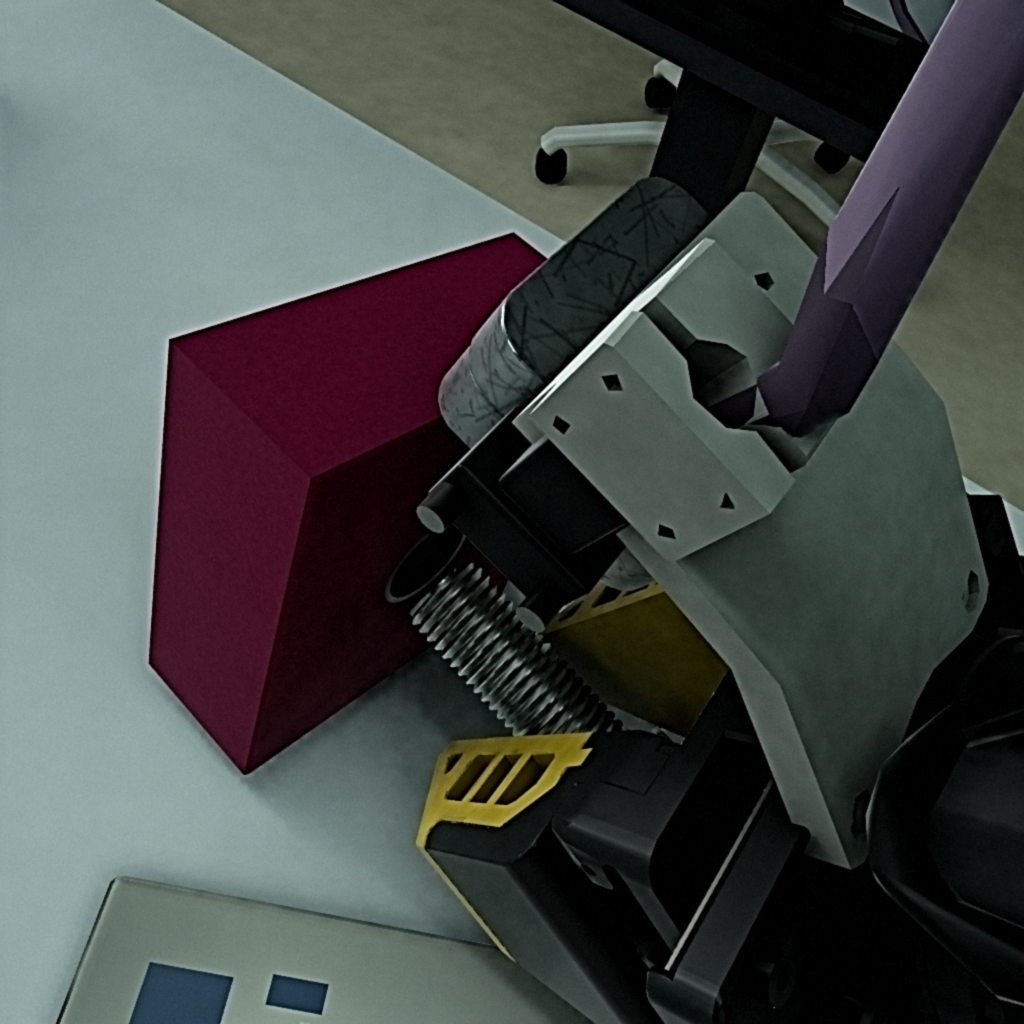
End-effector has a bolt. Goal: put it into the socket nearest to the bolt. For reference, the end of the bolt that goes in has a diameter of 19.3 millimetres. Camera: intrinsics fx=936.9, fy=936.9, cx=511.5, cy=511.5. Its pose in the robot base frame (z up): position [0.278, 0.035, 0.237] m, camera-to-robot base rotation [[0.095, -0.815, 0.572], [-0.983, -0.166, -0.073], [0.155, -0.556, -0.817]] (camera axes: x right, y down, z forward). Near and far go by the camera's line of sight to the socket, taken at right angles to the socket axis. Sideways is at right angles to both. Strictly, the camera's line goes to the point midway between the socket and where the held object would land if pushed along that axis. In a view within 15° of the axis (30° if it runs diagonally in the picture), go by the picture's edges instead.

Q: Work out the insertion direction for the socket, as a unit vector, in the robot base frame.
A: [0.63, 0.78, 0.00]

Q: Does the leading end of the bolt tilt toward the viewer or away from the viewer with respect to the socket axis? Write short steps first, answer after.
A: If it were straight, the bolt would be seen about 72° from end-on
It's seen about 87° from end-on
Its tail end leans 87 - 72 = 15° away from the viewer, so its leading end points toward the viewer
Final answer: Toward

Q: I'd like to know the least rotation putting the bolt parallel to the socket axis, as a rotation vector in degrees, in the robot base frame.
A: [-11, 9, -3]

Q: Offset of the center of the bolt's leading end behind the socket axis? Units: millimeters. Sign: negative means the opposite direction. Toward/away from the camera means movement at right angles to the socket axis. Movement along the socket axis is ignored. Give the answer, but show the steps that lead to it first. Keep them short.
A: Leading end at [438, 585], socket at [427, 560]
Gap along the axis ≈ 5.5 mm
Pushed straight in, it lands at [421, 569]
Its miss has a component of 1.9 px away from the viewer
Scale that way ≈ 1.5 px/mm
Offset = 1.9 / 1.5 = 1.3 mm
Final answer: +1.3
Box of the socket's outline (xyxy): [390, 522, 464, 597]
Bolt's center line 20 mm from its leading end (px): [500, 653]
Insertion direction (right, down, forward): [-0.71, -0.64, 0.30]
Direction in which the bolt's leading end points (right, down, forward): [-0.68, -0.73, 0.06]
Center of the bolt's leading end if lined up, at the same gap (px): [445, 576]
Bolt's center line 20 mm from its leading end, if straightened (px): [502, 648]
